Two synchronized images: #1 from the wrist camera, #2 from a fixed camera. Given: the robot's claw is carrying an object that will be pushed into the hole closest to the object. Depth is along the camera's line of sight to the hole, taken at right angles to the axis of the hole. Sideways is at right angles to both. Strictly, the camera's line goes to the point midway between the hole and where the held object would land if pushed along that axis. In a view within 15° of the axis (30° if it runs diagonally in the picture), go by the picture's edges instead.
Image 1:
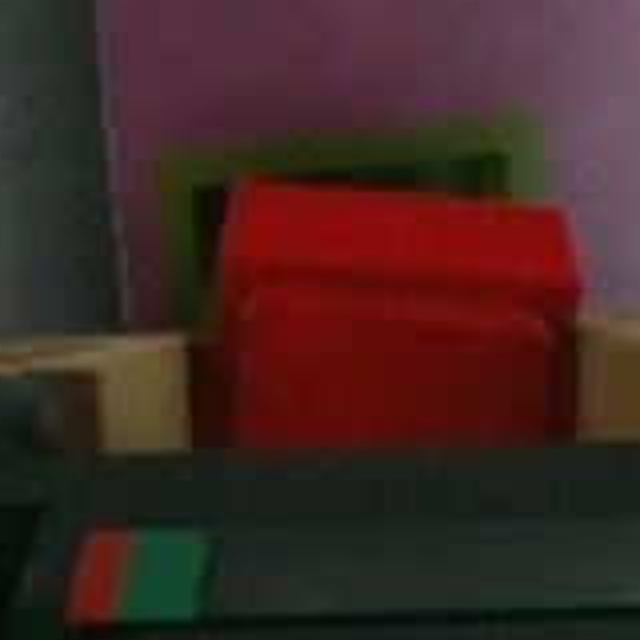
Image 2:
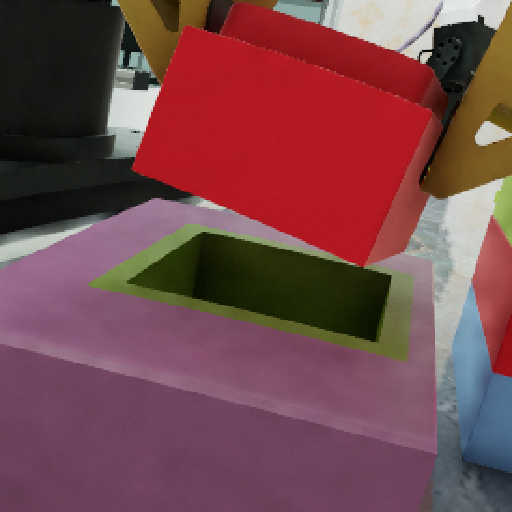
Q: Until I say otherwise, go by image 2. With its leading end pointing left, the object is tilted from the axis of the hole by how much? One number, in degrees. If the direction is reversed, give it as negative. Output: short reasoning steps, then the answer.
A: Leading end at (282, 212)
20 mm back along its center line: (338, 78)
If it were straight, that would be at (312, 70)
The difference has a component of 27.2 px right
At about 7.64 px/mm, that's 27.2 / 7.64 = 3.6 mm
Its back end leans asin(3.6 / 20) = 10° that way, so its leading end points left
Answer: 10

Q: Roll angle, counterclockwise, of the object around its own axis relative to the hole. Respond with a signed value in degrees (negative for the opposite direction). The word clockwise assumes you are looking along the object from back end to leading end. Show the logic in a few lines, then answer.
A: Across its leading end, its midline runs from (186, 173) to (387, 259)
Matched to the hole, that would run from (179, 173) to (389, 257)
So it's rolled about 9° clockwise
Answer: -9

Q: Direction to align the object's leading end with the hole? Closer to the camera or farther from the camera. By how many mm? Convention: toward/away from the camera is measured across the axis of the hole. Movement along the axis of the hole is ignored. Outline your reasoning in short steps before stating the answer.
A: Image 2: leading end at (282, 212), hole at (275, 276)
Image 1: leading end at (384, 346), hole at (363, 322)
Let g be the gap along the axis, d the offset away from image 2's camera, and s the offset to the right in image 2
s ≈ -0.7 mm
In image 2 it looks 8.9 mm out along the axis: 0.96 g + 0.29 d = 8.9
In image 1 it looks 3.0 mm out along the axis: 0.32 g + 0.92 d - 0.21 s = 3.0
Solving: g = 9.3 mm, d = -0.1 mm
Answer: Farther, 0.1 mm

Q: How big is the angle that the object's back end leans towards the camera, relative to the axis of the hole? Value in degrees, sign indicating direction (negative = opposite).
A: -4

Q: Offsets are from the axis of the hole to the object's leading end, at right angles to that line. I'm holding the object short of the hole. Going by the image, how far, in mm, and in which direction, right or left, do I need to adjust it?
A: 0.7 mm, right

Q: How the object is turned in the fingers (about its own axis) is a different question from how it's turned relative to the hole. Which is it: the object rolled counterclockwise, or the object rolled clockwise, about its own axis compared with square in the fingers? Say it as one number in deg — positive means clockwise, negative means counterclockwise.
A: 6
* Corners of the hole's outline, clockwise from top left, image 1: (189, 186), (507, 150), (527, 452), (218, 496)
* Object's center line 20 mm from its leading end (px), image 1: (384, 440)
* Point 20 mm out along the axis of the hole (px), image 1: (395, 385)
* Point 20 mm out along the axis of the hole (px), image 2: (303, 138)
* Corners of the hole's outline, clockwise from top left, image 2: (124, 282), (202, 231), (392, 275), (378, 343)
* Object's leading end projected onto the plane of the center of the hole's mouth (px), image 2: (270, 275)
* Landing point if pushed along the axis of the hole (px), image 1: (370, 319)
